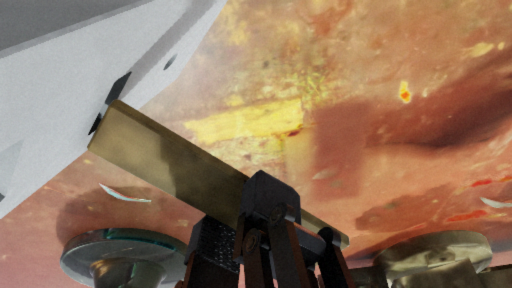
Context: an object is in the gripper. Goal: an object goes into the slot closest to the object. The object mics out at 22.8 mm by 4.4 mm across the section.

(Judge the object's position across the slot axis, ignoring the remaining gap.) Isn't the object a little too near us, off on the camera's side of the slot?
Yes
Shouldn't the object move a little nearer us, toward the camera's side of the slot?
No
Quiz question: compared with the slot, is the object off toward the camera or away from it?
Toward it
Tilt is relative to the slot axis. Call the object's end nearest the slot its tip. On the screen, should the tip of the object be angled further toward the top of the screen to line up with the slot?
Yes
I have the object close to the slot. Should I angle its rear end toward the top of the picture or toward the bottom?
Bottom
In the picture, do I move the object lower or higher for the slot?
Move it higher in the picture.
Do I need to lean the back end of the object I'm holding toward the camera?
Yes.
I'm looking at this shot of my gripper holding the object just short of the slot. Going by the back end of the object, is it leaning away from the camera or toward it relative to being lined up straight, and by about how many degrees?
Away from the camera, 8°
